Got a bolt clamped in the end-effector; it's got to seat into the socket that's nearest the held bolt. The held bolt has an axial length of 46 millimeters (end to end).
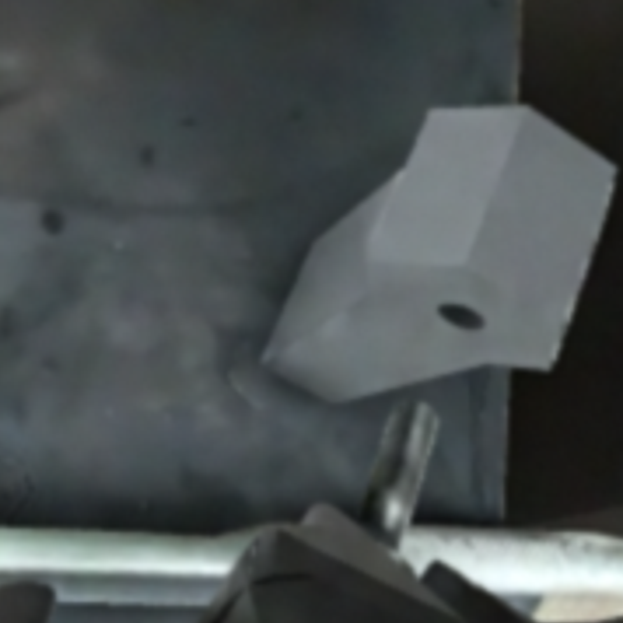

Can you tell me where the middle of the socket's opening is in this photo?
[461, 316]

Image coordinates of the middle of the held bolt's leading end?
[414, 416]

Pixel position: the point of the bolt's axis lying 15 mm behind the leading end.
[394, 482]

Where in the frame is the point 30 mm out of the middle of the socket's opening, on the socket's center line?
[398, 477]

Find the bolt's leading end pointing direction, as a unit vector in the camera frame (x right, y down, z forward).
[0.26, -0.75, 0.60]

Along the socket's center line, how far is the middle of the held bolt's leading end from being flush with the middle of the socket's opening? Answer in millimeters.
19 mm

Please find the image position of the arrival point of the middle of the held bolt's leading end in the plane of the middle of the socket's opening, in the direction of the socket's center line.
[452, 320]

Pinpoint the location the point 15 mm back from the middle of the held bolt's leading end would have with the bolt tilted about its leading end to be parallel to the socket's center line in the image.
[382, 498]

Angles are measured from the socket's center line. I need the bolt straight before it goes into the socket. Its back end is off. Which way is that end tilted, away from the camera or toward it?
Toward the camera.

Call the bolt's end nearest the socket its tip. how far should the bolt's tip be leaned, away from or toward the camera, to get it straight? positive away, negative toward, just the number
-25°

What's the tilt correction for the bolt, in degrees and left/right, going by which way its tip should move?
3° right
